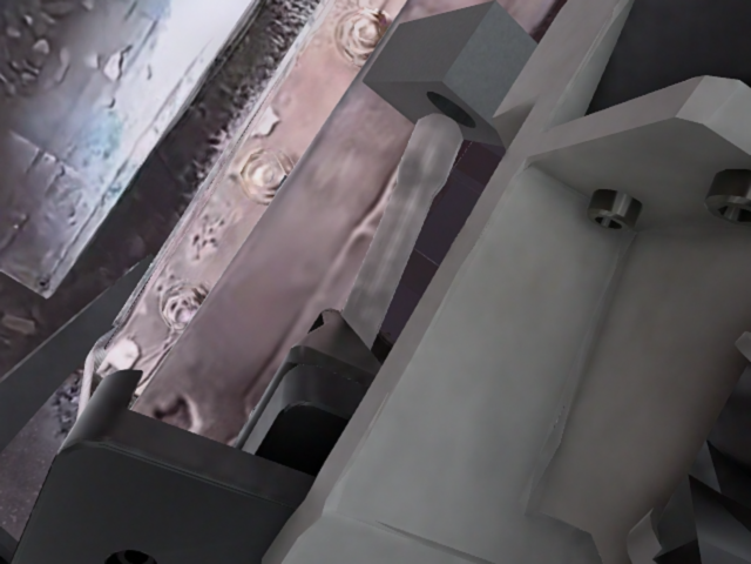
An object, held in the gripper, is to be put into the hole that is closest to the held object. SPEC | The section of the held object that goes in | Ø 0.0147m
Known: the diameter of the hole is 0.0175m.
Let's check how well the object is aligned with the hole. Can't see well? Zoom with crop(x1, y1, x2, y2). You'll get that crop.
crop(270, 30, 530, 290)
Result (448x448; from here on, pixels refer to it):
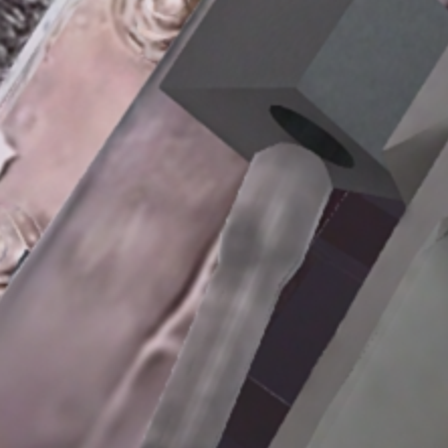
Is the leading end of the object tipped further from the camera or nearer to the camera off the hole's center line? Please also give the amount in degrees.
further, 14 degrees
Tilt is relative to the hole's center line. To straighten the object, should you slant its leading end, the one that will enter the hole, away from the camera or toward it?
toward
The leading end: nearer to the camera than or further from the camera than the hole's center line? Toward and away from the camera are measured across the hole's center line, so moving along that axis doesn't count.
further
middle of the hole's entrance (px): (311, 137)
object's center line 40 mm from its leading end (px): (212, 365)
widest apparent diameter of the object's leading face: 70 px
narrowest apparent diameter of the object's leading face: 31 px
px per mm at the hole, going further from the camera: 1.4
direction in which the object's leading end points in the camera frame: [0.38, -0.91, 0.15]
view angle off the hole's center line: 77 degrees
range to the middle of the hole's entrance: 17.9 cm
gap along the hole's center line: 3.4 mm
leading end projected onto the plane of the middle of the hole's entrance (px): (309, 142)
